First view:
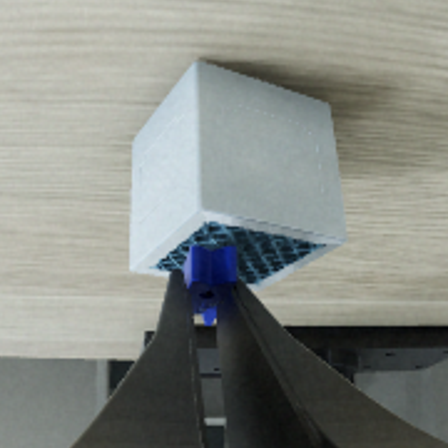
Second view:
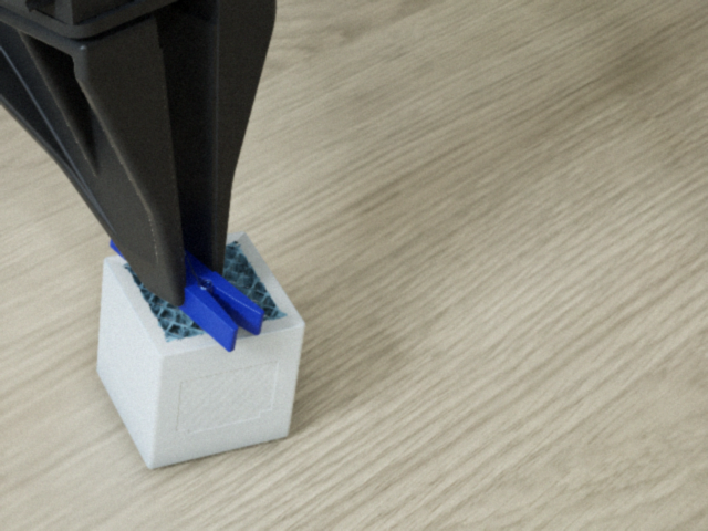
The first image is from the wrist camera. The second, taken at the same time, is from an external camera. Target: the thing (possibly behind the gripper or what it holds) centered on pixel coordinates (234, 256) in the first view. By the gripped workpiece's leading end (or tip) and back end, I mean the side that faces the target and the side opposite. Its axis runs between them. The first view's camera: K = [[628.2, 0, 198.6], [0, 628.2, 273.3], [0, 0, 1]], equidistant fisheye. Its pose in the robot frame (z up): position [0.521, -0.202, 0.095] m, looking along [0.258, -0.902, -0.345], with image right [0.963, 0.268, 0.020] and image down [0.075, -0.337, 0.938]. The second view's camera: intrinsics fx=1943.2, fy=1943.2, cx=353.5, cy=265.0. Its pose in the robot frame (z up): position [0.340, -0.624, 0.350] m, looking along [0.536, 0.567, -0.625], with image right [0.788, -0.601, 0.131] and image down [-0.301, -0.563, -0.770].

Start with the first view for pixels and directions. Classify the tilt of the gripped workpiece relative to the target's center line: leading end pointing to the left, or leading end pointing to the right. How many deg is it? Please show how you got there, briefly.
Leading end at (200, 273)
10 mm back along its center line: (200, 315)
If it were straight, that would be at (201, 314)
The difference has a component of 1.2 px to the left
At about 4.37 px/mm, that's 1.2 / 4.37 = 0.3 mm
Its back end leans asin(0.3 / 10) = 2° that way, so its leading end points to the right
=> 2° right
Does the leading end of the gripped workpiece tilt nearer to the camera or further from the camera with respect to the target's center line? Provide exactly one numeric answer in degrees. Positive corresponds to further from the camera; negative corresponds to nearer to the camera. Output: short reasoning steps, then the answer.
If it were straight, the gripped workpiece would be seen about 70° from end-on
It's seen about 74° from end-on
Its back end leans 74 - 70 = 4° further from the camera, so its leading end points nearer to the camera
=> -4
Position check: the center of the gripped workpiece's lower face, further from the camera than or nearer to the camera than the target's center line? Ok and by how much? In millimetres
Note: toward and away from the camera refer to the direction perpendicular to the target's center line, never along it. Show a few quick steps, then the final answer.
The first view: leading end at (200, 273), target at (234, 256)
The second view: leading end at (181, 291), target at (203, 290)
Let g be the gap along the axis, d the offset away from the first view's camera, and s the offset to the right in the first view
s ≈ -8.2 mm
In the first view it looks 3.6 mm out along the axis: 0.93 g + 0.37 d + 0.01 s = 3.6
In the second view it looks -5.3 mm across the axis (right is positive): 0.83 d + 0.56 s = -5.3
Solving: g = 4.3 mm, d = -0.9 mm
=> 0.9 mm nearer
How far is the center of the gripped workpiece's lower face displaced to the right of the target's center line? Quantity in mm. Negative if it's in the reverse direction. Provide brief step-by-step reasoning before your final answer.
Leading end at (200, 273), target at (234, 256)
Gap along the axis ≈ 4.3 mm
Pushed straight on, it lands at (200, 256)
Its miss has a component of 34.7 px to the left
Scale that way ≈ 4.23 px/mm
Offset = 34.7 / 4.23 = 8.2 mm
=> -8.2
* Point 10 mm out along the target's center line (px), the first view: (236, 296)
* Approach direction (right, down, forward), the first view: [-0.02, -0.94, 0.35]
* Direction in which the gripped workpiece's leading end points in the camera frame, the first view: [0.00, -0.96, 0.27]
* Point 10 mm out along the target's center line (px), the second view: (207, 259)
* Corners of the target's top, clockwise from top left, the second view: (101, 256), (245, 229), (308, 325), (158, 357)
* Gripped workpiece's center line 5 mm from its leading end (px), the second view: (184, 276)
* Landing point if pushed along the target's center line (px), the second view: (180, 304)
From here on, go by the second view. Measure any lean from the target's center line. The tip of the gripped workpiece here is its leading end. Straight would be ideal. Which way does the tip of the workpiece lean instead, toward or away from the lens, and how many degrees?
Away from the lens, 4°
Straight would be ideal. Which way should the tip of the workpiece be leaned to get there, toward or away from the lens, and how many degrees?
Toward the lens, 4°
